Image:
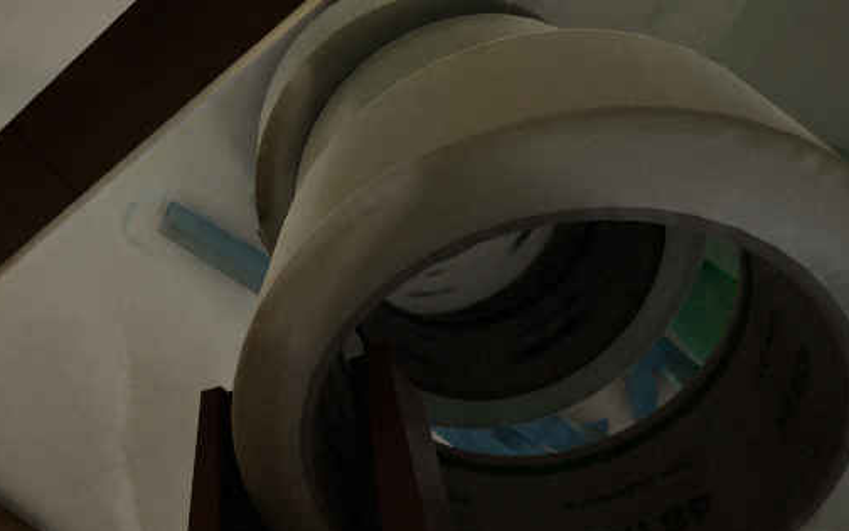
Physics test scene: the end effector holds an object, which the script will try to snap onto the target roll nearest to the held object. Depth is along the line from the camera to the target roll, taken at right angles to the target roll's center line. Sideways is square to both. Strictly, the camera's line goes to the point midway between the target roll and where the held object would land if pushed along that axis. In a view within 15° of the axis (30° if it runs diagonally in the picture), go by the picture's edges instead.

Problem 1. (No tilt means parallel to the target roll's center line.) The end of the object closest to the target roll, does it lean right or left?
It leans right.

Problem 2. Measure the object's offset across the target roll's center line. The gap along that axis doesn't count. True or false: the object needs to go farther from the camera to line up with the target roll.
True

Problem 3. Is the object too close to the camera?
Yes.
